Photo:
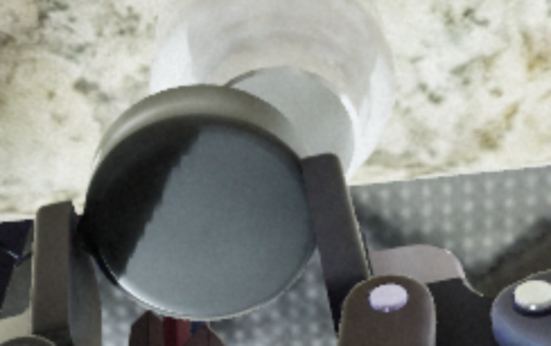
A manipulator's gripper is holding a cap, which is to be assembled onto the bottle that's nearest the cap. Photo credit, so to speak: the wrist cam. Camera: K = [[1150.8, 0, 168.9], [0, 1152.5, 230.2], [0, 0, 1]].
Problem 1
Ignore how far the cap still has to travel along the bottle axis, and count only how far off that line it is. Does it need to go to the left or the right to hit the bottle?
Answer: right

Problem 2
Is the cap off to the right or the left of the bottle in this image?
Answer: The left

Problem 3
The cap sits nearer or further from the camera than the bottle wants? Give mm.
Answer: Further, 1.0 mm.
